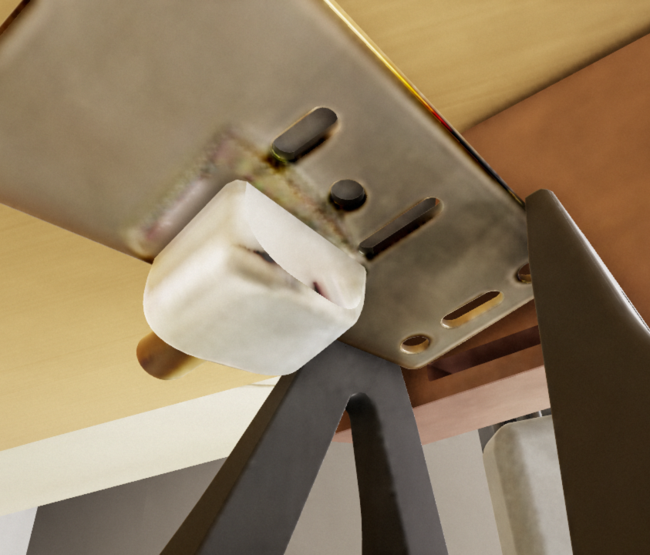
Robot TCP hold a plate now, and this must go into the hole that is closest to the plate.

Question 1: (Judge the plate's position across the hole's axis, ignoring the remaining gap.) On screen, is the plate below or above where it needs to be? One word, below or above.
above
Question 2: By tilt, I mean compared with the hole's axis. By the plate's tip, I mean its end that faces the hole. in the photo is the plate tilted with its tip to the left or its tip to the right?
right
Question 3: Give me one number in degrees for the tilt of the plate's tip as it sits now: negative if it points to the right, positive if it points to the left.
-8°
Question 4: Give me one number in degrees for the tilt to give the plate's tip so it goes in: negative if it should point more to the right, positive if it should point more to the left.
+8°
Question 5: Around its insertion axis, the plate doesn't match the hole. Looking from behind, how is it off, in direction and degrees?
Counter-clockwise by 8°
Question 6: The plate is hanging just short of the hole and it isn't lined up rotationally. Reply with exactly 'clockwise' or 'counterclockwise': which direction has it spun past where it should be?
counterclockwise
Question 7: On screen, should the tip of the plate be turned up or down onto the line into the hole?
up
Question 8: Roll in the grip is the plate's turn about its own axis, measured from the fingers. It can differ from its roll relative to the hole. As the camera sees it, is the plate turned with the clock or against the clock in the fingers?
against
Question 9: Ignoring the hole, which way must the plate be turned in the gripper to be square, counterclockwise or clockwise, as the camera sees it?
It must be turned clockwise in the gripper.
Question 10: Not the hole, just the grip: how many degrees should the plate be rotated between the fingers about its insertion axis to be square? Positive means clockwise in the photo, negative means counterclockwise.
6°
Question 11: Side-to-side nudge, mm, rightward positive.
1 mm
